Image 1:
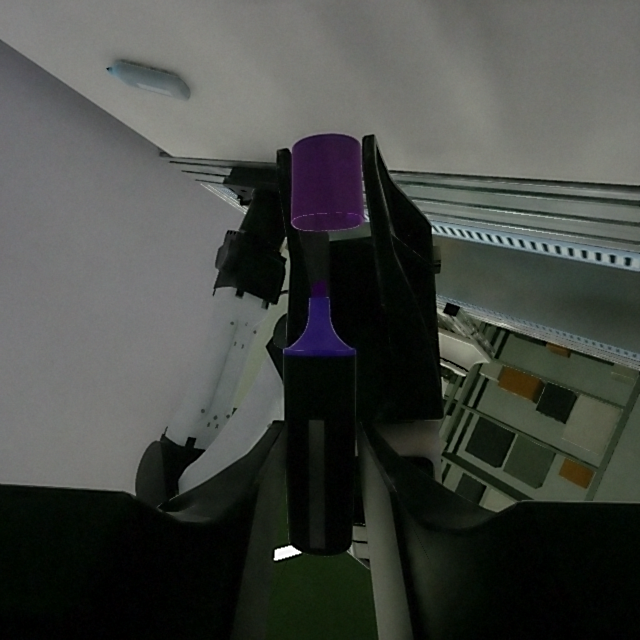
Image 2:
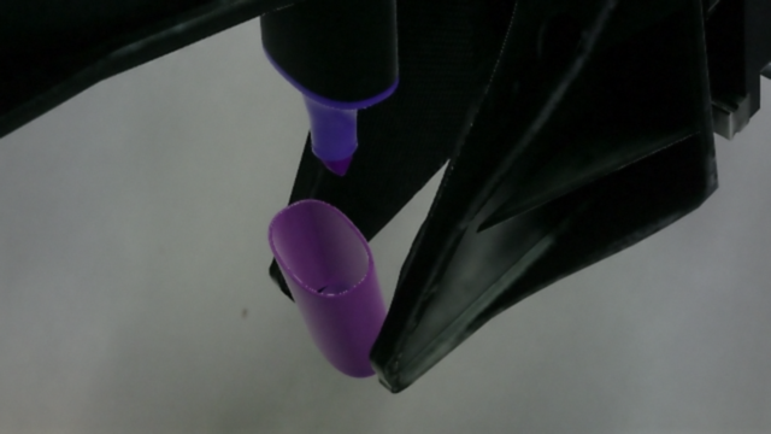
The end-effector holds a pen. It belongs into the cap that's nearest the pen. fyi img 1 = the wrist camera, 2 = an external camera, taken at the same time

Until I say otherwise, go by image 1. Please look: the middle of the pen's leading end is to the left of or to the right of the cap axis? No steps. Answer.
Left

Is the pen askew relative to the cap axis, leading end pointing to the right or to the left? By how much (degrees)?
Right, 1°

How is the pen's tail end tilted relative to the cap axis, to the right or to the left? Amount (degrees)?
Left, 1°

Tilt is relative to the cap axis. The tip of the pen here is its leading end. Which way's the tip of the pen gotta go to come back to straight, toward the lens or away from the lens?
Away

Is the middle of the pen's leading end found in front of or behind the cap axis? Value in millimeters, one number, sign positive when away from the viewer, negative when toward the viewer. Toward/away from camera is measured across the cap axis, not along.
7

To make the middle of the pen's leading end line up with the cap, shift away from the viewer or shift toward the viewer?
Toward

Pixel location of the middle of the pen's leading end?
(319, 280)

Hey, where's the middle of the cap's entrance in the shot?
(327, 222)

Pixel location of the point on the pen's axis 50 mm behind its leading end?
(320, 412)

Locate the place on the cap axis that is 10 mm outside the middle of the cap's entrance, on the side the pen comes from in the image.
(328, 248)

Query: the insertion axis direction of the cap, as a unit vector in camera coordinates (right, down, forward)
[-0.02, -0.99, 0.16]

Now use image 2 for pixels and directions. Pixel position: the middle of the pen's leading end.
(336, 173)

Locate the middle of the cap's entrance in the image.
(319, 246)

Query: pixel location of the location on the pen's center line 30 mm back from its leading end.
(327, 39)

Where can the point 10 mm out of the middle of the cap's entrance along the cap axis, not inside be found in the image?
(307, 213)

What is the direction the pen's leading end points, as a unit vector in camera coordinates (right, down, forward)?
[0.02, 0.69, 0.72]

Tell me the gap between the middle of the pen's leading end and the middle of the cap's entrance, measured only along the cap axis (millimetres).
20 mm

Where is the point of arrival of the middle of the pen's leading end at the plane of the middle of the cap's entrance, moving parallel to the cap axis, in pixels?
(357, 241)

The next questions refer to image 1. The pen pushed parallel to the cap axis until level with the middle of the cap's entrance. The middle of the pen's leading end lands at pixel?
(318, 229)
